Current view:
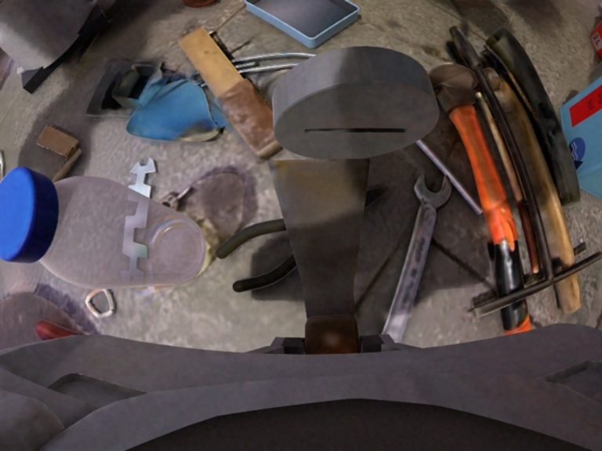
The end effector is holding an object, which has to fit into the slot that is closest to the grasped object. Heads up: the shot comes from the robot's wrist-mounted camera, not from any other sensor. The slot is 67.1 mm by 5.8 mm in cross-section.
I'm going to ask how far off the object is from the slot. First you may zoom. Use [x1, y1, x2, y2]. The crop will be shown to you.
[120, 20, 430, 330]
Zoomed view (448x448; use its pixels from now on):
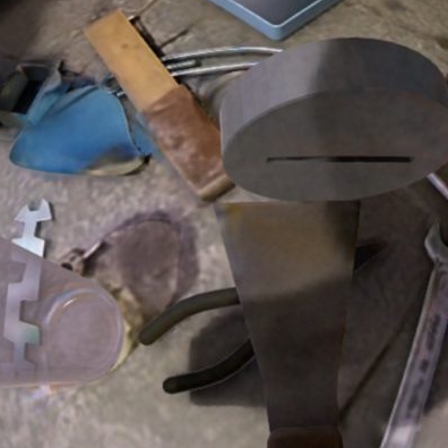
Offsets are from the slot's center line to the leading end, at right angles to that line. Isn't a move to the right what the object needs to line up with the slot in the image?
Yes
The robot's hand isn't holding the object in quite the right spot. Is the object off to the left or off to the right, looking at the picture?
It's off to the left.
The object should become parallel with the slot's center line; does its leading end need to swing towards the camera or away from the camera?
Towards
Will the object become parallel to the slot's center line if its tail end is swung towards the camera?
No
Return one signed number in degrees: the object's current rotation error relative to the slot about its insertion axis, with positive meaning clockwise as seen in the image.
-3
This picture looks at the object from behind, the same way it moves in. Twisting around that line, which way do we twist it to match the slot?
Clockwise.
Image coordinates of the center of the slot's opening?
(343, 159)
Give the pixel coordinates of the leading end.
(287, 201)
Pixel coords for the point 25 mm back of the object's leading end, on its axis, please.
(292, 252)
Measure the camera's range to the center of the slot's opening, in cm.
19.1 cm
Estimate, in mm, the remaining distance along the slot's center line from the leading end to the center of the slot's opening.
17.5 mm
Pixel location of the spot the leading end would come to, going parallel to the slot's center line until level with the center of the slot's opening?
(283, 164)
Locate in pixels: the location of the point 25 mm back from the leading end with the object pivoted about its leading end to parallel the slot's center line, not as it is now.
(293, 259)
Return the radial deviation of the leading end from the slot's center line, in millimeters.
26.2
